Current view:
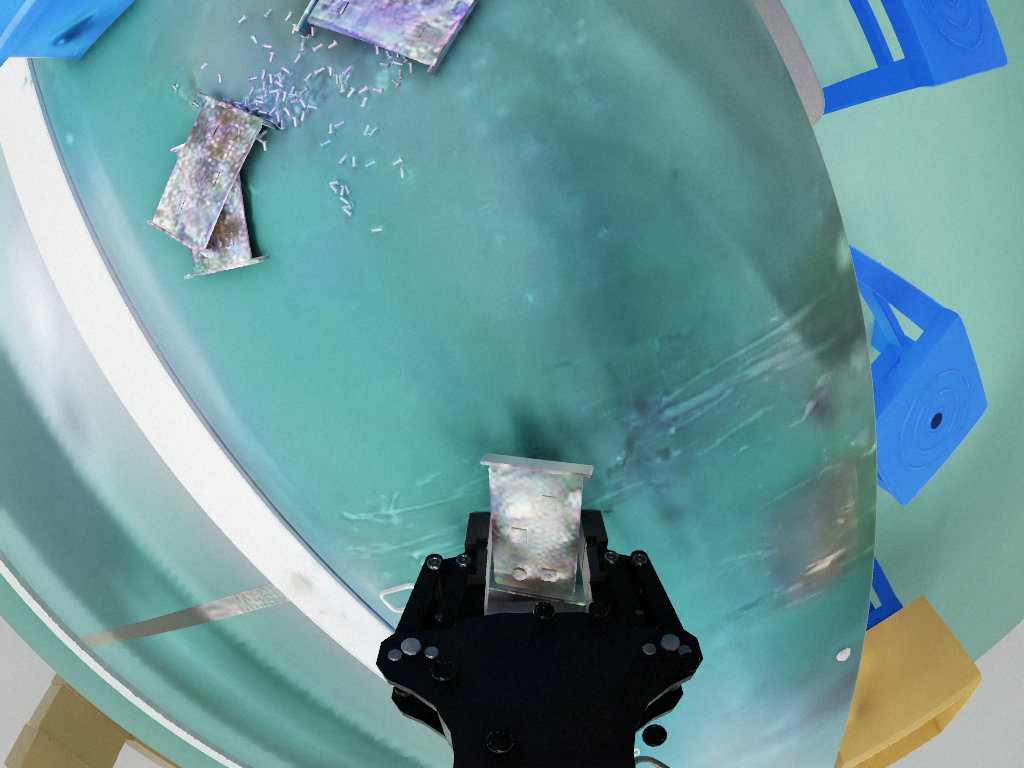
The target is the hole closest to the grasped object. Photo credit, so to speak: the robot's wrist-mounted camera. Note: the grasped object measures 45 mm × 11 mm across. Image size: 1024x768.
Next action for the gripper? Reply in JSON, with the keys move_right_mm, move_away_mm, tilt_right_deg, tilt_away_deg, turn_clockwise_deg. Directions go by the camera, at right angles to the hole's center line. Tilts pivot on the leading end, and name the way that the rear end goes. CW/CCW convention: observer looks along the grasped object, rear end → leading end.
{"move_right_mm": -3.7, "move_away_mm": 2.2, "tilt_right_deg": -1, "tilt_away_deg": -4, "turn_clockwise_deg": -16}
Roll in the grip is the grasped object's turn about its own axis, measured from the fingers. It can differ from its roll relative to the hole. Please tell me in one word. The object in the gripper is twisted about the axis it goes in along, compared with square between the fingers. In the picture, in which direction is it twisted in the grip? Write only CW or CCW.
CW
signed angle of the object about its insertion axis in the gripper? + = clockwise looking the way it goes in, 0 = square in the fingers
+15°
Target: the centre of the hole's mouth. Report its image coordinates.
(526, 599)
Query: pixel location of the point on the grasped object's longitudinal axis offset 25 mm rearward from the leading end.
(535, 545)
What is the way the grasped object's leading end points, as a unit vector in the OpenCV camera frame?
[0.02, 0.94, 0.34]
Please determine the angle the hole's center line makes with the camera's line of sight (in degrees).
40
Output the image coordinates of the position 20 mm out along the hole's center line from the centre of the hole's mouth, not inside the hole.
(525, 569)
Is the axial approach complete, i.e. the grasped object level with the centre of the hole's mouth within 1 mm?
No
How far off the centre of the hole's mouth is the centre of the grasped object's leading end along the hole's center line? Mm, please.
9 mm
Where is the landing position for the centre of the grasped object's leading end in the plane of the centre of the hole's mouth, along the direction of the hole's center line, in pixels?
(535, 602)
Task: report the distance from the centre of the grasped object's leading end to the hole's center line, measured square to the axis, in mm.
4
